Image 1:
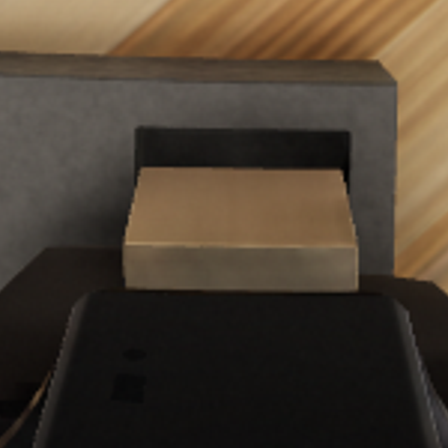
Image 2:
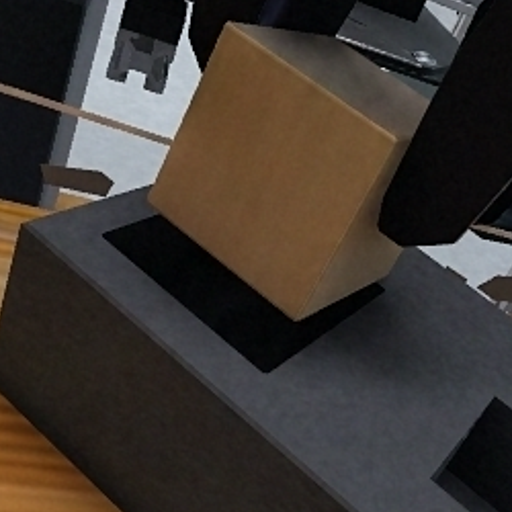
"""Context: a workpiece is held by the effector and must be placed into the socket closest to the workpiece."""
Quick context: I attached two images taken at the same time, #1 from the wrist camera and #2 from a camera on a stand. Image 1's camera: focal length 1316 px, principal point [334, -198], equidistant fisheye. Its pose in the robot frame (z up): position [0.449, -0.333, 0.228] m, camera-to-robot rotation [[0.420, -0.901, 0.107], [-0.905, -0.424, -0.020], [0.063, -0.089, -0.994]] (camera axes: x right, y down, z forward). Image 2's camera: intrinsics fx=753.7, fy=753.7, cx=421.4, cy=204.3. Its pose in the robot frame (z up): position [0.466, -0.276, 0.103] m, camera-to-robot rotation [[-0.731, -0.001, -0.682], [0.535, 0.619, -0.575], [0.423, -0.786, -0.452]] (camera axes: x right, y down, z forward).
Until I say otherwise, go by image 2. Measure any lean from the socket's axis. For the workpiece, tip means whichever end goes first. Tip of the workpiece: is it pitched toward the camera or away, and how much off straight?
Toward, 8°

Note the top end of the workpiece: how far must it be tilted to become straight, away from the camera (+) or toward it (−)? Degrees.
-8°

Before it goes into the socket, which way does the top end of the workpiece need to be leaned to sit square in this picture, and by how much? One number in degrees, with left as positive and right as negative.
4°

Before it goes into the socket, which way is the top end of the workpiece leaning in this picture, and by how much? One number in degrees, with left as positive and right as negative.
-4°

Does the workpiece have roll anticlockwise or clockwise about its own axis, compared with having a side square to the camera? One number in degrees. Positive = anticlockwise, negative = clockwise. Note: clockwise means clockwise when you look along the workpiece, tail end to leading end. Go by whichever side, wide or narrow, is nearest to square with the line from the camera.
-24

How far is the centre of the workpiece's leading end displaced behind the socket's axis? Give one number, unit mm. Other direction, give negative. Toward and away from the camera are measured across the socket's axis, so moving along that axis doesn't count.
3

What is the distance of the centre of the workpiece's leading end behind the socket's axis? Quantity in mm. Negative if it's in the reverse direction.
3

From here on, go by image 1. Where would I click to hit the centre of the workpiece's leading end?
[240, 259]

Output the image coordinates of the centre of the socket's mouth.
[241, 233]

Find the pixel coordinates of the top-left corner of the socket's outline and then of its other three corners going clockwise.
[134, 126], [351, 130], [347, 335], [135, 332]

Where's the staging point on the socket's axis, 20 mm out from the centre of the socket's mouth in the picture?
[241, 267]

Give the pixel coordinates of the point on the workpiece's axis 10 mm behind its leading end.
[240, 286]

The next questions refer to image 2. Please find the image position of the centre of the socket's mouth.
[255, 264]

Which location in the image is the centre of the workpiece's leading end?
[275, 242]

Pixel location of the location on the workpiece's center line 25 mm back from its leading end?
[346, 106]

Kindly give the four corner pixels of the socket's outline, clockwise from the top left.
[99, 234], [247, 183], [386, 290], [265, 375]

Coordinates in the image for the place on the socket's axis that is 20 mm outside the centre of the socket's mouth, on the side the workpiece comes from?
[299, 160]

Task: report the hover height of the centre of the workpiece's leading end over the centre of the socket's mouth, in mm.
3 mm

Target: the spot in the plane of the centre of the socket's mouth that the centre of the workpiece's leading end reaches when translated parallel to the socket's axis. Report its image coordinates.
[268, 259]

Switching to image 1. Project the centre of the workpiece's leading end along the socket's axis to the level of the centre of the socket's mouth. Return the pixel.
[240, 253]
